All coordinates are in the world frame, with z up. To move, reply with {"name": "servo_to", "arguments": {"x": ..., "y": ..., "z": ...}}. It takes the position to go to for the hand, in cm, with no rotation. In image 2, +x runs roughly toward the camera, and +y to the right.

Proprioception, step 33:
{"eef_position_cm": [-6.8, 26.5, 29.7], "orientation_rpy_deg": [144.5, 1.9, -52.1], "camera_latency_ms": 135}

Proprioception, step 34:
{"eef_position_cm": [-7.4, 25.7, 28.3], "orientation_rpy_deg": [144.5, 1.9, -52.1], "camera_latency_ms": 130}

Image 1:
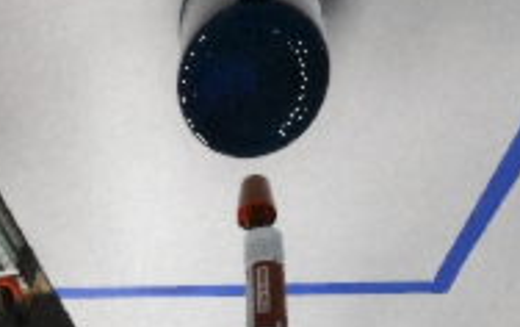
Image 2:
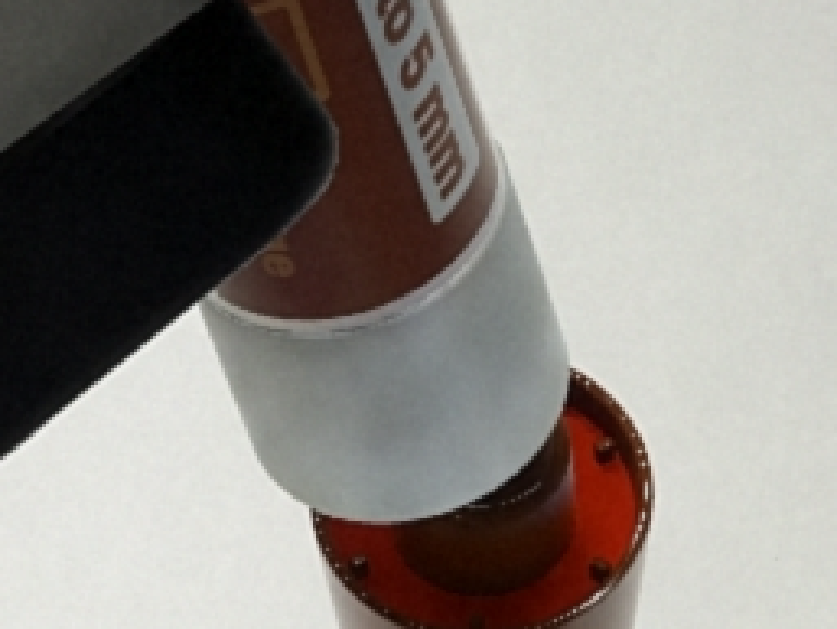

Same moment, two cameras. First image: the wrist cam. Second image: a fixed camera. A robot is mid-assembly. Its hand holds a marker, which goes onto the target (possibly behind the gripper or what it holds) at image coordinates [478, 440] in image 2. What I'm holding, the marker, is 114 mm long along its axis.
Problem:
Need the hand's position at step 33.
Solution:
[-6.8, 26.5, 29.7]

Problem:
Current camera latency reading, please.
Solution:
130 ms

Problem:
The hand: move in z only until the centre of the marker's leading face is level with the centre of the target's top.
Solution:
{"name": "servo_to", "arguments": {"x": -7.4, "y": 25.7, "z": 27.7}}

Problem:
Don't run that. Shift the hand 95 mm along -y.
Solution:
{"name": "servo_to", "arguments": {"x": -7.4, "y": 16.2, "z": 28.3}}
